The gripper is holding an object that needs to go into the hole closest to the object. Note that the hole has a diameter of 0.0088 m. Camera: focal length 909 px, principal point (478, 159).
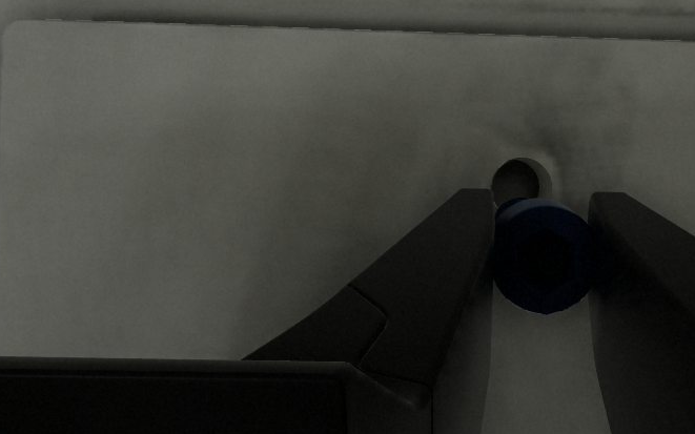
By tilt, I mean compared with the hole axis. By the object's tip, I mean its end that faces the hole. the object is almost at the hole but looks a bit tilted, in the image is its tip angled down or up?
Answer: its tip is angled up.
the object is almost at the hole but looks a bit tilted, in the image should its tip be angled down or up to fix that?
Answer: its tip should be angled down.
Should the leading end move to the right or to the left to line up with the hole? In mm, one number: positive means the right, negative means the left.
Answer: 0.5
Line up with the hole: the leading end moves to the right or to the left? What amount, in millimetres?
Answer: 0.5 mm right
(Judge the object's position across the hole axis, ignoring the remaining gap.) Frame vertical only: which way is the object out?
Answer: Toward the bottom
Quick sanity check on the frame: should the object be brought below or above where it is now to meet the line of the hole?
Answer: Above
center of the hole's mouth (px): (521, 188)
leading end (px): (519, 224)
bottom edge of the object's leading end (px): (519, 252)
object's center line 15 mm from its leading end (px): (532, 242)
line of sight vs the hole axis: 7 degrees
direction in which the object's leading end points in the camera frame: [-0.06, -0.07, 1.00]
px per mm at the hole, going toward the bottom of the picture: 6.8
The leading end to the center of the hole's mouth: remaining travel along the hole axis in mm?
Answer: Can't tell exactly when looking along the axis: roughly 0 to 10 mm. A look from the side would settle it.
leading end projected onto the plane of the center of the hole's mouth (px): (518, 224)
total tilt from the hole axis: 5 degrees
